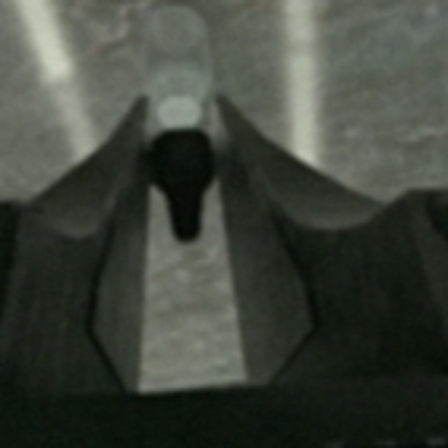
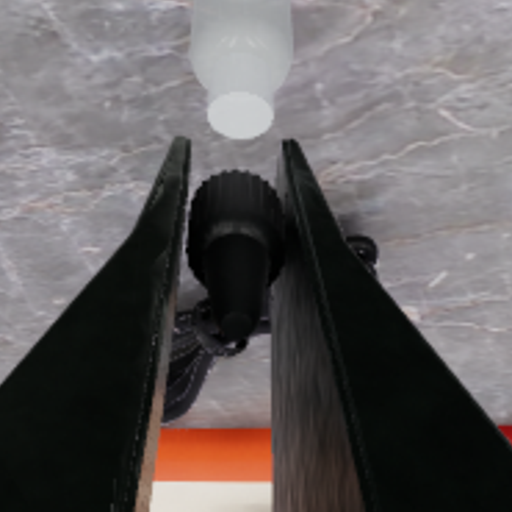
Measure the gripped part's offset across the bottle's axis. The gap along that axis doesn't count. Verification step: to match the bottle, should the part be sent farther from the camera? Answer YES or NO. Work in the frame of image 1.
YES

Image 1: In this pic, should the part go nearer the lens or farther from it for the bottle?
Farther

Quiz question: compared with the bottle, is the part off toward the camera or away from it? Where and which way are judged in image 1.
Toward it

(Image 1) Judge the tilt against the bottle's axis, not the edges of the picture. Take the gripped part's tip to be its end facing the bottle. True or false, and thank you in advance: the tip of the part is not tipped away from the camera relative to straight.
True

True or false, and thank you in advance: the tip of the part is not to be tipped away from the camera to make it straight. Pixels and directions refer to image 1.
False
